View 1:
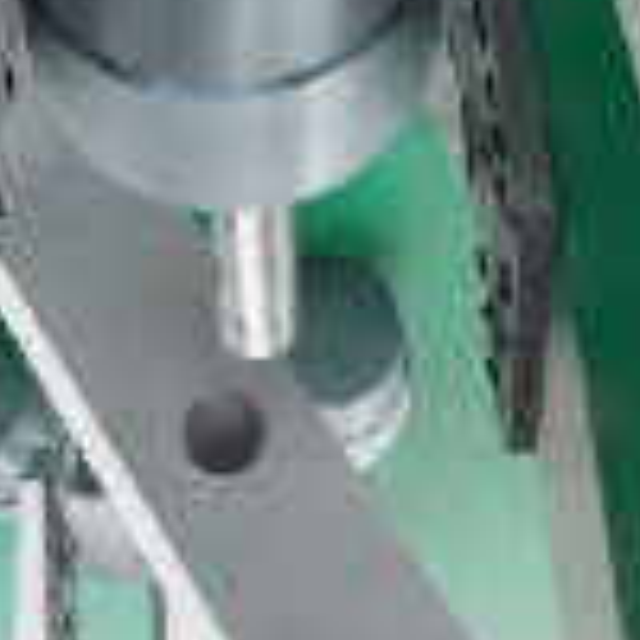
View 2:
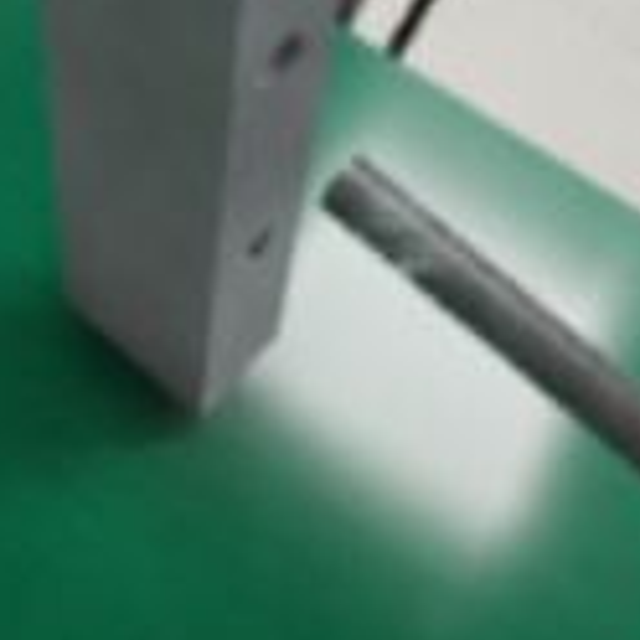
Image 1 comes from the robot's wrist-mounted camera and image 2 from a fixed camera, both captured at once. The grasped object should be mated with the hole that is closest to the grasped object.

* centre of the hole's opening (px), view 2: [283, 58]
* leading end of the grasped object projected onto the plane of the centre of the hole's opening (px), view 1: [265, 375]

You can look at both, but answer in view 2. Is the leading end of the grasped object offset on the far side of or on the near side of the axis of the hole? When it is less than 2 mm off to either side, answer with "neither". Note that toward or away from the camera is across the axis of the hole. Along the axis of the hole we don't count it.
neither
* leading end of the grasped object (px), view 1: [258, 318]
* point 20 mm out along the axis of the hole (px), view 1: [210, 357]
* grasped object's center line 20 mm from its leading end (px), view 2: [475, 292]
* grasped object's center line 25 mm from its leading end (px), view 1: [249, 207]
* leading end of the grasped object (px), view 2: [341, 181]
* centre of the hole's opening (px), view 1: [224, 432]
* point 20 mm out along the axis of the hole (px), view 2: [413, 161]

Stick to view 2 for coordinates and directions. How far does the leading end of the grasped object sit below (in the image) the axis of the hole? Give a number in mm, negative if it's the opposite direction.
6.9

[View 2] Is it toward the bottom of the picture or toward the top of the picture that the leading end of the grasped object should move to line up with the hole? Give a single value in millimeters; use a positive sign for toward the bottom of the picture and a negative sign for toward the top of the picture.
-6.9
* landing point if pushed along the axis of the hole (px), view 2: [244, 103]
